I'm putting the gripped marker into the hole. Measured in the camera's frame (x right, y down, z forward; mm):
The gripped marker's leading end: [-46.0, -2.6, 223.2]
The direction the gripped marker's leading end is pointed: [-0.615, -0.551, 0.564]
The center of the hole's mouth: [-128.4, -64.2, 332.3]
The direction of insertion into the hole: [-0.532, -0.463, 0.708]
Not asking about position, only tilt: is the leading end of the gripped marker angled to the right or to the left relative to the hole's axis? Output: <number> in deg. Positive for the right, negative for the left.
-6

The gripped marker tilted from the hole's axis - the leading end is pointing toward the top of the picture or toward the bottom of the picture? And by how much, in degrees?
up, 9°

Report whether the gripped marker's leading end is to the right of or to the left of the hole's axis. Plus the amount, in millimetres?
right, 3 mm

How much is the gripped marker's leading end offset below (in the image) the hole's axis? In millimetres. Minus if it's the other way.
-8
